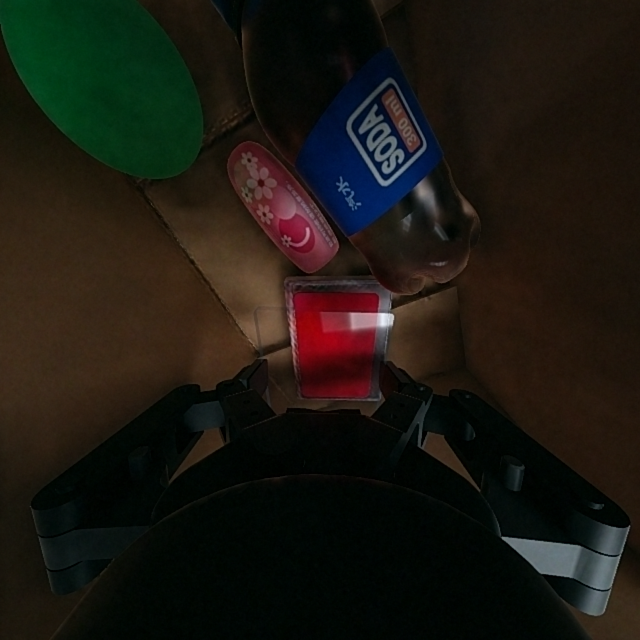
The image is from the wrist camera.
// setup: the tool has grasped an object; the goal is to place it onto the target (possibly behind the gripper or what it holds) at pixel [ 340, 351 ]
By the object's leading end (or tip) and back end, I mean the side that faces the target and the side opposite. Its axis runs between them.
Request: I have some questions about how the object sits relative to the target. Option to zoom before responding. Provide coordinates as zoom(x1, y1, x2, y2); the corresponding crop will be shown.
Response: zoom(230, 230, 520, 520)
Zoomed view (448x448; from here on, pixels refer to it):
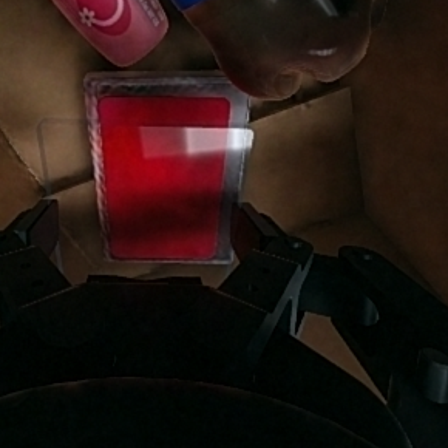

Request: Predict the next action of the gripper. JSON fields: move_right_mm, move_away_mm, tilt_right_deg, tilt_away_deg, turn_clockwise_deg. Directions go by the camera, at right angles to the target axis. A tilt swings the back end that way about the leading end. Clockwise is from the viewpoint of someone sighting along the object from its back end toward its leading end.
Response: {"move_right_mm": 13.7, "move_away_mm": -6.1, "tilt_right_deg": 0, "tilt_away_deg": 0, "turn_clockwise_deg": -2}

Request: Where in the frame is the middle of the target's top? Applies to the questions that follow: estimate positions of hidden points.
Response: [170, 187]

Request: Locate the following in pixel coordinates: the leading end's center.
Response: [146, 241]

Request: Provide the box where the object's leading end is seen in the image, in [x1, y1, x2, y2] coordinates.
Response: [39, 118, 258, 324]

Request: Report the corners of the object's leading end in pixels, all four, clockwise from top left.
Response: [39, 118], [258, 121], [217, 324], [70, 320]

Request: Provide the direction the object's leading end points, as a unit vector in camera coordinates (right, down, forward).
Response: [0.02, -0.46, 0.89]

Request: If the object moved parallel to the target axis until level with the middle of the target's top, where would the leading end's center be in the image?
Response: [146, 197]

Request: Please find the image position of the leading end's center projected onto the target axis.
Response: [174, 231]

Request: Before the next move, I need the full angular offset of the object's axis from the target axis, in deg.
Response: 0°
